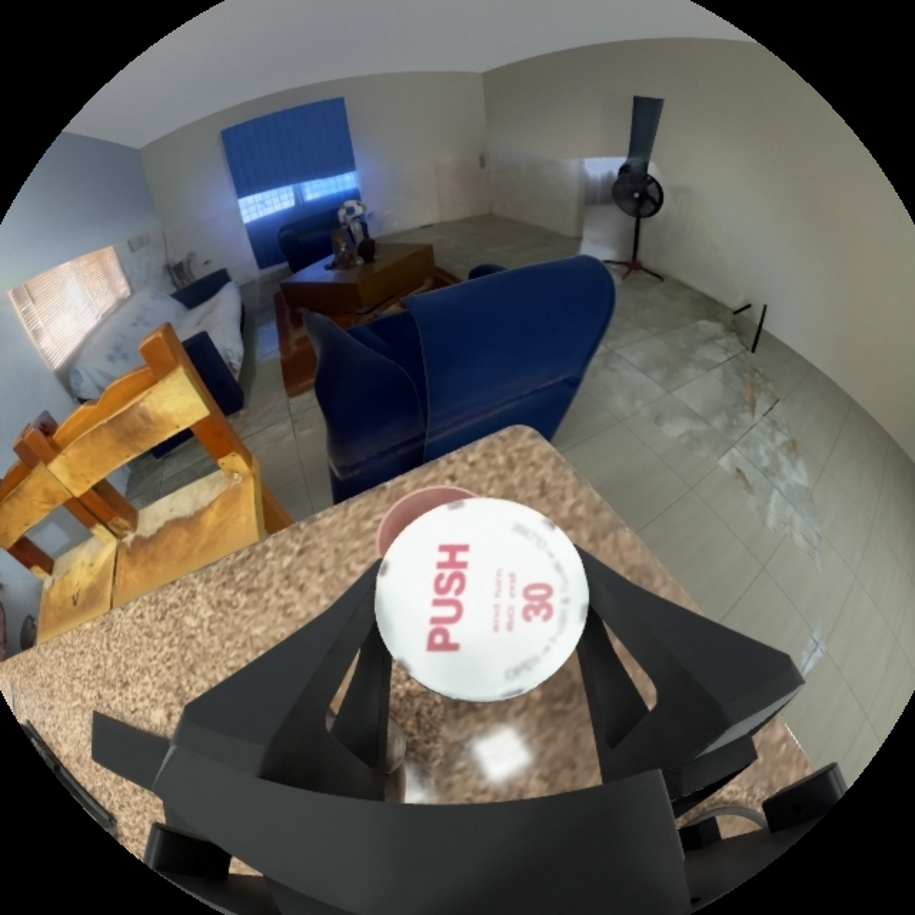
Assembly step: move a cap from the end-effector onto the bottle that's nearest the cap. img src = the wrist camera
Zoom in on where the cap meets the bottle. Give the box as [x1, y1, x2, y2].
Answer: [310, 410, 790, 890]
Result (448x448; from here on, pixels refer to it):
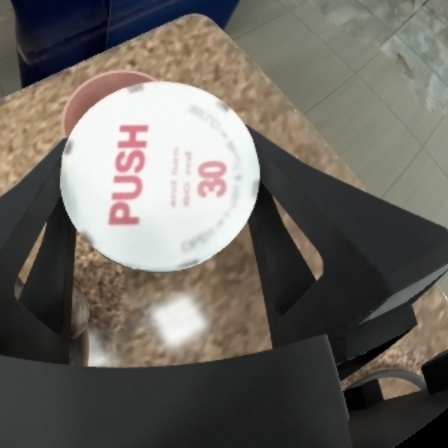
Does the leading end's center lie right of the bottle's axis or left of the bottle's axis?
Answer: Right
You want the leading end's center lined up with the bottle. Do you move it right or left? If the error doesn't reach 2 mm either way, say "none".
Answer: Left
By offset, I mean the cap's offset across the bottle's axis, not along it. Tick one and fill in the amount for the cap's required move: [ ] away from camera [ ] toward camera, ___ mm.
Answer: Away from camera, 36.3 mm
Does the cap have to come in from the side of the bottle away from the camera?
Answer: No
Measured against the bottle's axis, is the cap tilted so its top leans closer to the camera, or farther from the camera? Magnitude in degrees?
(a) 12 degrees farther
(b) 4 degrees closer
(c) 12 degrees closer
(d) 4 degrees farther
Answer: b
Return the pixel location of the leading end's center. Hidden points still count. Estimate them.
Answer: (159, 180)
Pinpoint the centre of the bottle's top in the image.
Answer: (118, 117)
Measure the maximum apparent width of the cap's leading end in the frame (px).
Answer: 186
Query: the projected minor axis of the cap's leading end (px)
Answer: 175
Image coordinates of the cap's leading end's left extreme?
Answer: (68, 197)
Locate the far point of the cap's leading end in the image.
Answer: (140, 99)
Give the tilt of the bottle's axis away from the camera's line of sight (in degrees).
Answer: 30
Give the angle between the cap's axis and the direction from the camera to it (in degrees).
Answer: 13
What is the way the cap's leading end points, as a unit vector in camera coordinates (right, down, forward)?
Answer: [0.07, 0.60, 0.80]
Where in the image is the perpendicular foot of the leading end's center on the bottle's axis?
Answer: (111, 93)
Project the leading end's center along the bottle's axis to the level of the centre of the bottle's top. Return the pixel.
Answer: (161, 195)
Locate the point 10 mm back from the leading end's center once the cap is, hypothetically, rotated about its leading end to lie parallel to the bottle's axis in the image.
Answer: (159, 169)
